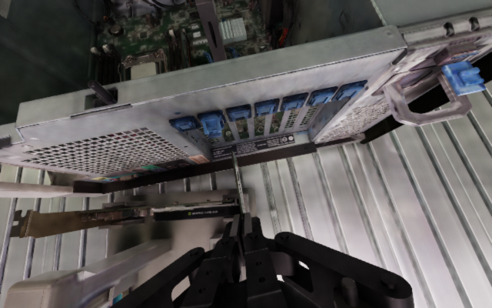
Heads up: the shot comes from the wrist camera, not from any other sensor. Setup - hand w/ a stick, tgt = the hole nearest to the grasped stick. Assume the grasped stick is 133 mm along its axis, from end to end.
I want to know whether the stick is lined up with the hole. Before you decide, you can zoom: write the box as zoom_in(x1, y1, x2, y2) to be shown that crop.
zoom_in(100, 0, 390, 290)
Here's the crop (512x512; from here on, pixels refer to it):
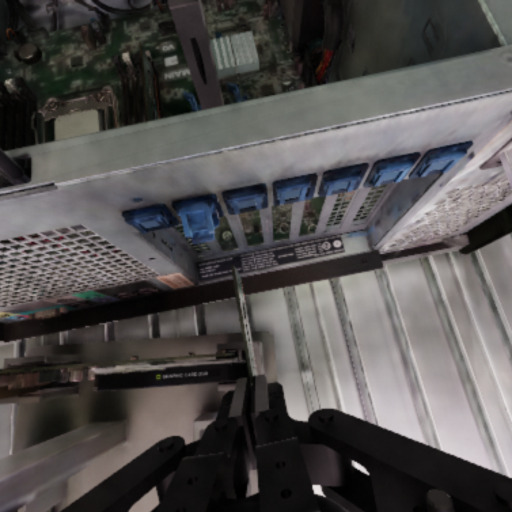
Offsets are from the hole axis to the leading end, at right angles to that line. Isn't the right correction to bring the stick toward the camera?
Yes
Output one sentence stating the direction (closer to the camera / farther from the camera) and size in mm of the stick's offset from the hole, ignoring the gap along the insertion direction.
The stick is 19.3 mm farther from the camera.
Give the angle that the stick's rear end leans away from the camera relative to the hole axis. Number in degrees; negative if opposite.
1
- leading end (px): (236, 271)
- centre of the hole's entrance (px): (199, 63)
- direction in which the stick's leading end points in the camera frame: [-0.18, -0.95, 0.24]
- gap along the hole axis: 133.6 mm
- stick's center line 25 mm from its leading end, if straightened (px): (243, 314)
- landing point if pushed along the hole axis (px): (205, 89)
